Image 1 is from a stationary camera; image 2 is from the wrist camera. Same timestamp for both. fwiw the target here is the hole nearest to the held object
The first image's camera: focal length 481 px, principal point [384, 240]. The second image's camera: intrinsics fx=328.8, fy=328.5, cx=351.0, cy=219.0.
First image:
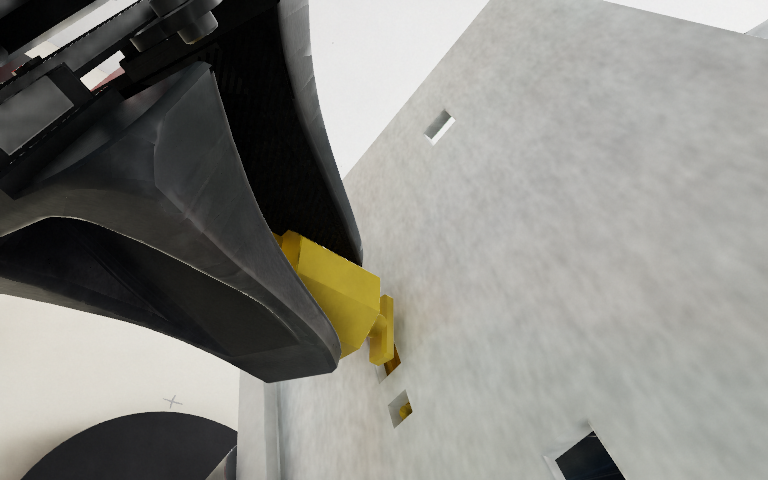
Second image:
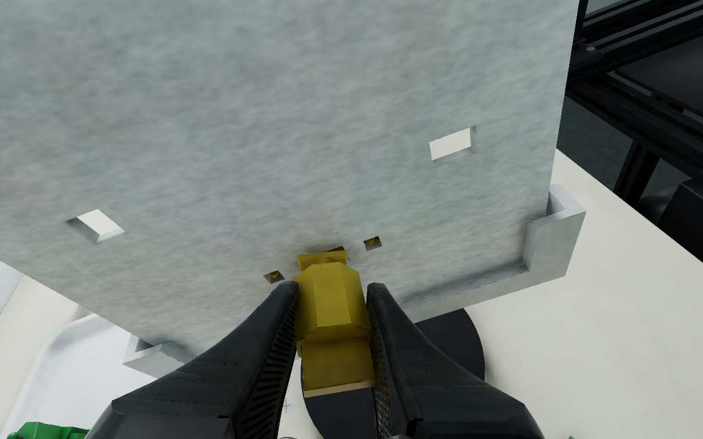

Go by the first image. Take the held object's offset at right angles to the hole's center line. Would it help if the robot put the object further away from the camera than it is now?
Yes
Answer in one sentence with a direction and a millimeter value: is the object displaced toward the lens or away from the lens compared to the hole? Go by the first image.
It is displaced 4.7 mm toward the lens.
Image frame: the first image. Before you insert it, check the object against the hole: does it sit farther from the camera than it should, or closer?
Closer
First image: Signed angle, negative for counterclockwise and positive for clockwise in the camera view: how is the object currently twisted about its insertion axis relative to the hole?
20°
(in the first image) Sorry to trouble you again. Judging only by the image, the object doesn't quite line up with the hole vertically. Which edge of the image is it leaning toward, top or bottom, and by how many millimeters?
Top, 4.1 mm
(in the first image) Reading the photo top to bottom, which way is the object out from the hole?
Toward the top
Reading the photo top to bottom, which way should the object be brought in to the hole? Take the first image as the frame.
Toward the bottom
